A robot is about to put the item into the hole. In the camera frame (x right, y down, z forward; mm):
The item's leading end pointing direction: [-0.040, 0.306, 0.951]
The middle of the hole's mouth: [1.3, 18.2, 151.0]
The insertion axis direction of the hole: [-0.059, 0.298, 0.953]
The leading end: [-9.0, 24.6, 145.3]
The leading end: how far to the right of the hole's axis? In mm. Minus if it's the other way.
-10.5
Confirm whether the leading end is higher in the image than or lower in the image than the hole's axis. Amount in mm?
lower, 7.8 mm
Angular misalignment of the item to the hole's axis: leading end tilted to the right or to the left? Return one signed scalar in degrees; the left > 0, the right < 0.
-1
